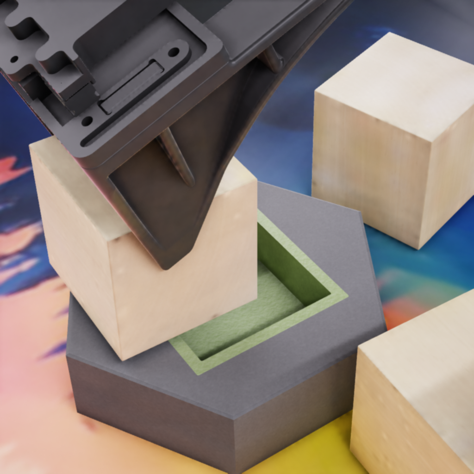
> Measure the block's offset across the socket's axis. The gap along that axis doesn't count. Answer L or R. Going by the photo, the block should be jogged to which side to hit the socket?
R
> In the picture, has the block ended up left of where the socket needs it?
Yes
